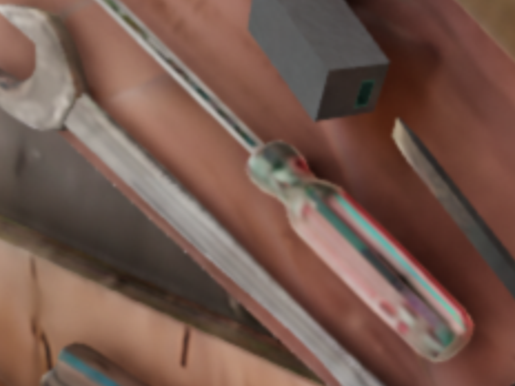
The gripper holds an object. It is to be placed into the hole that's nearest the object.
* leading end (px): (395, 126)
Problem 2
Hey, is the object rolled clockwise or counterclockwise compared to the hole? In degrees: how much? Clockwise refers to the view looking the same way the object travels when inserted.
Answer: Hard to tell from this view: somewhere between 1° counterclockwise and 32° counterclockwise. I'd look again from closer, or from another side.
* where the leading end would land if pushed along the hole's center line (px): (367, 87)
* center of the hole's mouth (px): (364, 93)
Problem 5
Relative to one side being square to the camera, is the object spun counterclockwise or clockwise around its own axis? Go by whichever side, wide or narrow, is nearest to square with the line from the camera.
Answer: clockwise
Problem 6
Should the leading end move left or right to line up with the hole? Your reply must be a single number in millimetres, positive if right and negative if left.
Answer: -2
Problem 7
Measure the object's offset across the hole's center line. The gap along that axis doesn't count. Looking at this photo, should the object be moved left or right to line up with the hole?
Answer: It should be moved left.
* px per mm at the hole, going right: 3.3
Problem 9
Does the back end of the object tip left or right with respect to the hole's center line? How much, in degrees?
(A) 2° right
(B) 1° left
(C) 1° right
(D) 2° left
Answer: A
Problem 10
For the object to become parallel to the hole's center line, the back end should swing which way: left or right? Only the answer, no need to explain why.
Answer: left
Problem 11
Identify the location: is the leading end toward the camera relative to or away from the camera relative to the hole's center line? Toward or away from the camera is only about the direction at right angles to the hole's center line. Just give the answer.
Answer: toward
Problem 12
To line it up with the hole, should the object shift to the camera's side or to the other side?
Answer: the other side
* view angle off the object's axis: 60°
